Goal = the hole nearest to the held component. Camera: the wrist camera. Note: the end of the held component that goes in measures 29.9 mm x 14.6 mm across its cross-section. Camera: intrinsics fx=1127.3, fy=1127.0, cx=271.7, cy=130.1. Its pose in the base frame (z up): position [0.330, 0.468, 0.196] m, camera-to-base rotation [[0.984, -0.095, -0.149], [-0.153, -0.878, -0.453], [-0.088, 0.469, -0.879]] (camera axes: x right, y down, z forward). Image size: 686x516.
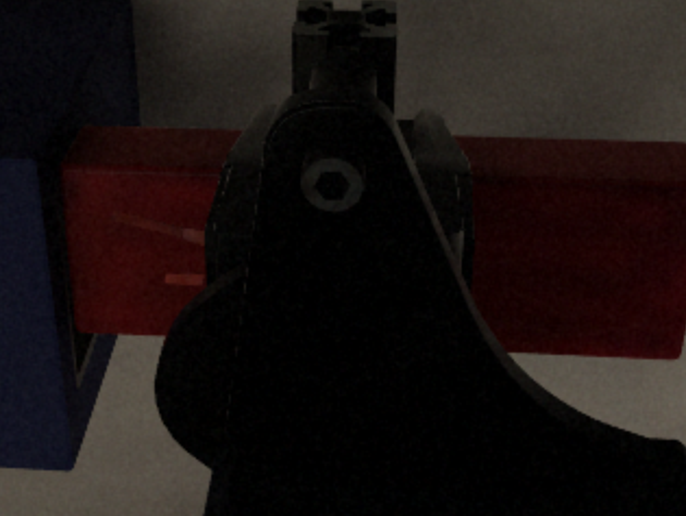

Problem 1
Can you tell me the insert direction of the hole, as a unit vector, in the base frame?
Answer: [-0.99, 0.14, 0.00]

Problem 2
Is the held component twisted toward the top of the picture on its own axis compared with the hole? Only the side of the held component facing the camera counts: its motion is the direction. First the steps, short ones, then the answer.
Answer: Across its leading end, its midline runs from (69, 142) to (81, 307)
Matched to the hole, that would run from (68, 144) to (82, 304)
So it's rolled about 3° toward the top of the picture
So: yes

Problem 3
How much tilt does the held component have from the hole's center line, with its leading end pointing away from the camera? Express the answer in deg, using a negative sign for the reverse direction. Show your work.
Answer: If it were straight, the held component would be seen about 76° from end-on
It's seen about 76° from end-on
Its tail end leans 76 - 76 = 0°
So: 0

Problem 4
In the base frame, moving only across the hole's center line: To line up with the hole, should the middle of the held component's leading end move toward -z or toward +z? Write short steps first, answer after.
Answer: Move toward the bottom of the picture ≈ 5.1 mm, along [-0.12, -0.82, 0.56]
Move further from the camera ≈ 7.7 mm, along [-0.08, -0.56, -0.83]
z: 5.1 × 0.56 + 7.7 × -0.83 = -3.5 mm
So: -z

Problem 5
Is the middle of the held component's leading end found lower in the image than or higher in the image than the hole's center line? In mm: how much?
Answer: 5.1 mm higher

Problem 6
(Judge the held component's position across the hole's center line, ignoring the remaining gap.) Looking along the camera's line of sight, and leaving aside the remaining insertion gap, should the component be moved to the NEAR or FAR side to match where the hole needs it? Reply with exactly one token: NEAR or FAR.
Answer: FAR

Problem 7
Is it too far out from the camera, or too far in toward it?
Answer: Too far in toward the camera, 7.7 mm.

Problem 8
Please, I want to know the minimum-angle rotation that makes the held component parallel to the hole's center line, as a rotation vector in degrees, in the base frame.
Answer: [0, 0, 1]

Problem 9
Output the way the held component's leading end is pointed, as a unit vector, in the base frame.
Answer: [-0.99, 0.16, 0.00]

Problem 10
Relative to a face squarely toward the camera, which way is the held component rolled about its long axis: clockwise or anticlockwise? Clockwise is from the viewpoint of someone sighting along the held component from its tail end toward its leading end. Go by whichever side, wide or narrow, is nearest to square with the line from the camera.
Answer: anticlockwise

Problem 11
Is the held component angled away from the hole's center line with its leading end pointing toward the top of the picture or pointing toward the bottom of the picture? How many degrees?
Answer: 1° up

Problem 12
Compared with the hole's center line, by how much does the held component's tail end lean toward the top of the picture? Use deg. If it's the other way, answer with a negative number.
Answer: -1
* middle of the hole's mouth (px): (81, 261)
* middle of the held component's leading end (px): (75, 228)
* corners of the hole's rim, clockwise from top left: (85, 145), (101, 311), (77, 377), (57, 201)
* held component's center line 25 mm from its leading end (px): (237, 236)
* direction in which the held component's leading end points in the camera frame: [-1.00, -0.05, 0.08]

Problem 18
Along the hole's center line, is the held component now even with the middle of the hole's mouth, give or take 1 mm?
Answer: yes
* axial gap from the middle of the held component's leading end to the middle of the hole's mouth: 0.7 mm
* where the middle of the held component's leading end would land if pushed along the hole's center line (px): (71, 227)
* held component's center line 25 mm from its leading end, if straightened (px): (237, 234)
